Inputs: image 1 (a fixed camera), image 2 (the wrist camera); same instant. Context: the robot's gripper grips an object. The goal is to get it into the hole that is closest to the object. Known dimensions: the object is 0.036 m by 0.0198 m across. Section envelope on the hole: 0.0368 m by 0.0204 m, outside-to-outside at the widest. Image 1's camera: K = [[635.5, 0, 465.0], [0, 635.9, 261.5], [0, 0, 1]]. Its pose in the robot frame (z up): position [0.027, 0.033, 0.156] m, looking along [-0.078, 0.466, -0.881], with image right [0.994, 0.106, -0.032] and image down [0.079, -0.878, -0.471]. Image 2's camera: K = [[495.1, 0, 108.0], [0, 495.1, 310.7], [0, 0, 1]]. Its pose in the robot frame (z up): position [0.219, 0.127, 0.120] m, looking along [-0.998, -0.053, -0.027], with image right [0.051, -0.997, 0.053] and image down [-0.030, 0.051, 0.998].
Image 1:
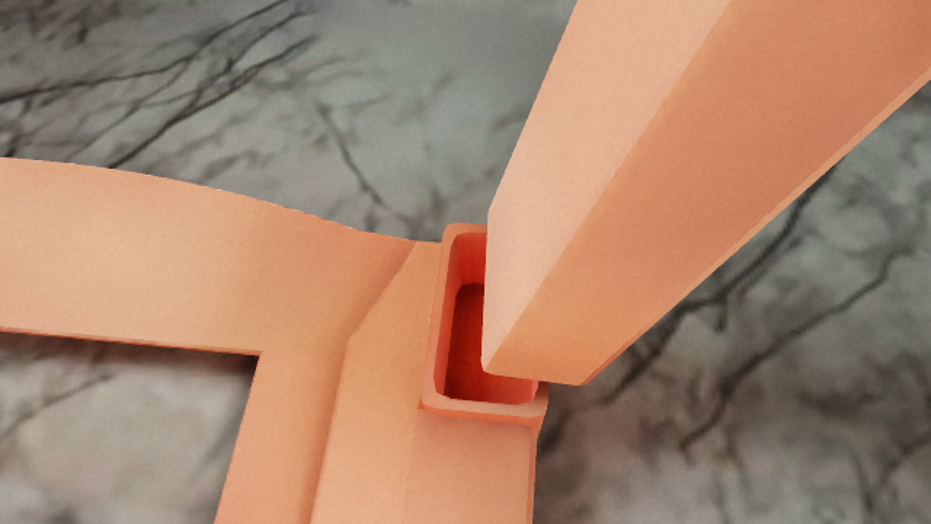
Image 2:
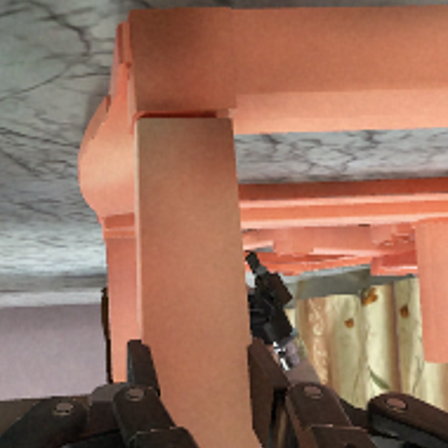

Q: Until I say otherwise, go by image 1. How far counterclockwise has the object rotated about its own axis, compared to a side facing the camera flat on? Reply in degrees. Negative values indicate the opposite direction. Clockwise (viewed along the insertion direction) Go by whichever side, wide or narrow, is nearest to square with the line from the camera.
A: 29
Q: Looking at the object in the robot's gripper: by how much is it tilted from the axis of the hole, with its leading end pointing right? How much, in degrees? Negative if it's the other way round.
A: -13
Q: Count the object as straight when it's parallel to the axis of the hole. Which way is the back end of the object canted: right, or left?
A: It's canted right.
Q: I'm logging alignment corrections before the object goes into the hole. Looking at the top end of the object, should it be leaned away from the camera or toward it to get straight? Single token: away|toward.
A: toward
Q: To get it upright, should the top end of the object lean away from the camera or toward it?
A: toward
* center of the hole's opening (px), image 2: (180,122)
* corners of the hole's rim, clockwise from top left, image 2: (138,113), (233,110), (218,131), (133,134)
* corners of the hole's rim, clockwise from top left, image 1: (451,229), (547,236), (538,408), (429,397)
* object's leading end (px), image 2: (181,134)
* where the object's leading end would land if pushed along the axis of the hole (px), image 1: (533,306)
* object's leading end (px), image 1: (535,289)
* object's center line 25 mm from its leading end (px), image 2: (184,192)
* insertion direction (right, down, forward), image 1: [0.03, 0.47, 0.88]
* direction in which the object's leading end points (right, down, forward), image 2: [-0.01, -0.97, 0.26]
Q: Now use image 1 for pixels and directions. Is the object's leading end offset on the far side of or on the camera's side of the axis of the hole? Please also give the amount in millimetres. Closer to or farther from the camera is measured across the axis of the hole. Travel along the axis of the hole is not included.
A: 2 mm to the far side
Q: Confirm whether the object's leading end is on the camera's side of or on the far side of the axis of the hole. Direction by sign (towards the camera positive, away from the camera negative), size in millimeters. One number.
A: -2
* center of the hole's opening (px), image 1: (491,312)
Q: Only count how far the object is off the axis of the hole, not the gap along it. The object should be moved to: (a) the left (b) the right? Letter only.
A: a
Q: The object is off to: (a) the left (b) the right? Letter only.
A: b
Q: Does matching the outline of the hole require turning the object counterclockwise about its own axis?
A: no
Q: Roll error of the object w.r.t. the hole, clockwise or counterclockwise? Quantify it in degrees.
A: 3° counterclockwise
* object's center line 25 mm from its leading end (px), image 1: (583,216)
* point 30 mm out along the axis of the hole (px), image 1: (492,236)
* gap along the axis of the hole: 8 mm
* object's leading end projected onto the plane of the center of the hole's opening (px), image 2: (179,114)
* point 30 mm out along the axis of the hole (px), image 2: (185,196)
